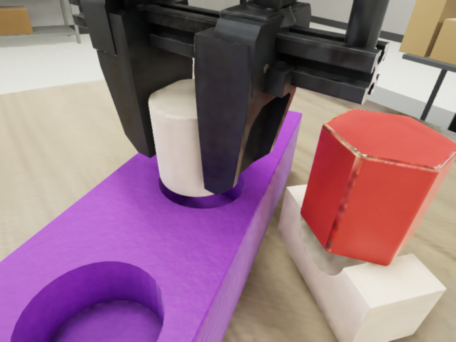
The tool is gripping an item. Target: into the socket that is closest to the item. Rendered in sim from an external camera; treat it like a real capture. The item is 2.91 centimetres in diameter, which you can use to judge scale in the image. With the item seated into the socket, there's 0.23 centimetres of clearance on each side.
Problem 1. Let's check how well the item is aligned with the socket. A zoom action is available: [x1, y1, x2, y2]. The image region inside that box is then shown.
[130, 50, 340, 260]
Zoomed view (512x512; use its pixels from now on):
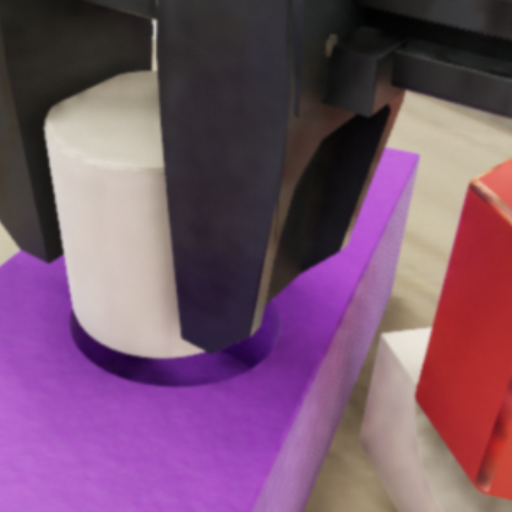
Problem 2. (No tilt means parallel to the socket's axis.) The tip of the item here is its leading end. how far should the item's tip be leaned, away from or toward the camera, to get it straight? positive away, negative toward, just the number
-5°
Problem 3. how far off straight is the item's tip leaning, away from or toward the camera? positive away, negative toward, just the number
+5°
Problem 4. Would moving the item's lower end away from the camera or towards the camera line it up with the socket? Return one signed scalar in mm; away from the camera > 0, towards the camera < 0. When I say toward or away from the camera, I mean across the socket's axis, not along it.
1.2
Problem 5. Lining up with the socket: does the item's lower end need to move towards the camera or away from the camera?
Away
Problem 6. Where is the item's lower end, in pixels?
(168, 296)
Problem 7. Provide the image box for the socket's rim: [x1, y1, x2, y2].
[69, 261, 281, 386]
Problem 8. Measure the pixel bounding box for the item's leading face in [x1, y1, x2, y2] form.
[73, 242, 261, 361]
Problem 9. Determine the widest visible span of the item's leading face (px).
189
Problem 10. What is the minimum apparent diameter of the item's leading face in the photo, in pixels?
118
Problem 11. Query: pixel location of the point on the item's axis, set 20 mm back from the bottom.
(161, 184)
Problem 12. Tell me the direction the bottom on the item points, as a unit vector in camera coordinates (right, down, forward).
[-0.01, 0.78, 0.63]
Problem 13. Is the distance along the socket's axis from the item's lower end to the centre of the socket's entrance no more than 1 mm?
No
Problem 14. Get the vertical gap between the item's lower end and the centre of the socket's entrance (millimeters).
4.9
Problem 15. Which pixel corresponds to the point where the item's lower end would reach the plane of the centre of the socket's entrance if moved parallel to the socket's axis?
(167, 321)
